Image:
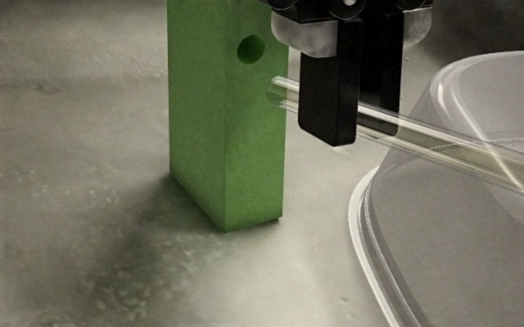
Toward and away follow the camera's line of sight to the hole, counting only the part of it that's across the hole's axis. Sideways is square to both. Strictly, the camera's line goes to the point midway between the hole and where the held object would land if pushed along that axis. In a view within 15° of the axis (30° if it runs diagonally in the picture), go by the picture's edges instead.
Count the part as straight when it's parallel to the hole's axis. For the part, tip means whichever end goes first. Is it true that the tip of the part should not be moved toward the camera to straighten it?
No
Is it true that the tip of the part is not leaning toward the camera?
Yes
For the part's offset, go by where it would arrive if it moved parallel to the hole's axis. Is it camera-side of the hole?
No.
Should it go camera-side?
Yes.
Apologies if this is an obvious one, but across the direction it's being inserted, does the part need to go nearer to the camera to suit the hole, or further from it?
nearer
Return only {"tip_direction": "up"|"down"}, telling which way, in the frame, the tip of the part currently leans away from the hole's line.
{"tip_direction": "down"}
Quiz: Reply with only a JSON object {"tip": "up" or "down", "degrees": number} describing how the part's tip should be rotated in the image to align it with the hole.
{"tip": "up", "degrees": 11}
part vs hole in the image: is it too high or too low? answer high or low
low
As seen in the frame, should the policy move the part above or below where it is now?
Above
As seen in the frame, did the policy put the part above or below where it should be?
Below
